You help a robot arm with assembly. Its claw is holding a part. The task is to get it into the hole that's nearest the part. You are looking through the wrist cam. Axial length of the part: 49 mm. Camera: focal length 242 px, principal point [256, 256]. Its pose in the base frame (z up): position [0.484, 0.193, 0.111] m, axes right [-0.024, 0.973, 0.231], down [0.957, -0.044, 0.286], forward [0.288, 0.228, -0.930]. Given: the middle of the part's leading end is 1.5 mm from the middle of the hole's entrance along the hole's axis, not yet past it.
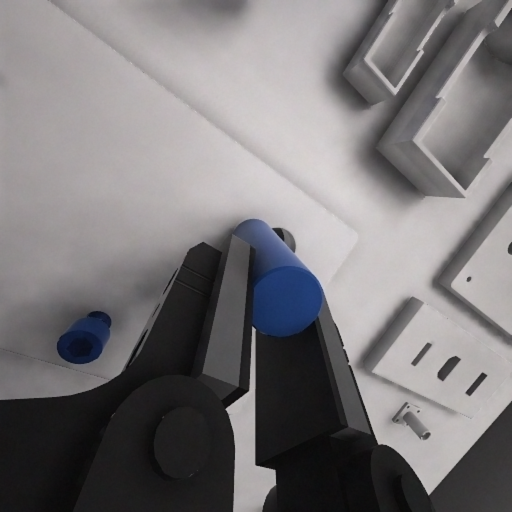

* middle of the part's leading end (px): [252, 239]
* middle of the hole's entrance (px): [275, 248]
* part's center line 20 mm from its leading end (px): [261, 256]
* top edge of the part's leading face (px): [252, 218]
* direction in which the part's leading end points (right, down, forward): [-0.14, -0.33, 0.93]
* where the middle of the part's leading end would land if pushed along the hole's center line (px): [252, 238]
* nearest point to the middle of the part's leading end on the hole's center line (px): [276, 249]
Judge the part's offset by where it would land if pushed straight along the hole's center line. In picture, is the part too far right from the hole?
No
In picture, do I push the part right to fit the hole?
Yes
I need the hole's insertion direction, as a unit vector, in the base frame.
[0.00, 0.00, -1.00]
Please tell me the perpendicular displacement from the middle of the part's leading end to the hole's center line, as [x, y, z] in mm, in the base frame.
[4.6, 10.0, 0.0]
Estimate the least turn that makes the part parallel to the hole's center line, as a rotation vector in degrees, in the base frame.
[-5, -3, 0]
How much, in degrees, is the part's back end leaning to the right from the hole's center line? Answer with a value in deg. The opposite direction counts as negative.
-5
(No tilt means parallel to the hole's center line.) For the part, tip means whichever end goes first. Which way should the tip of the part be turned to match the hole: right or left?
Left
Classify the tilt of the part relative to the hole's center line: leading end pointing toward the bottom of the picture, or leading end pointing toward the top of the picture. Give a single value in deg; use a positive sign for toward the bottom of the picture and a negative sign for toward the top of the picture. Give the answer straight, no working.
-2
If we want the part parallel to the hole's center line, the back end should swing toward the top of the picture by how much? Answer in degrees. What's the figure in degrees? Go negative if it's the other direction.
2
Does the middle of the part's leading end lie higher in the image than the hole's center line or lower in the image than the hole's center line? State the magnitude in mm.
4.8 mm higher
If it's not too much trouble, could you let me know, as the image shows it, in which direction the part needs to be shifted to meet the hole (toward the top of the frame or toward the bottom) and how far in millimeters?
Toward the bottom of the frame, 4.8 mm
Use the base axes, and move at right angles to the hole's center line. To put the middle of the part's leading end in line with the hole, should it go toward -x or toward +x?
+x
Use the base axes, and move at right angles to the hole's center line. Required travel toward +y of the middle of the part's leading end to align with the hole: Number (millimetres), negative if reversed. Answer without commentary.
10.0
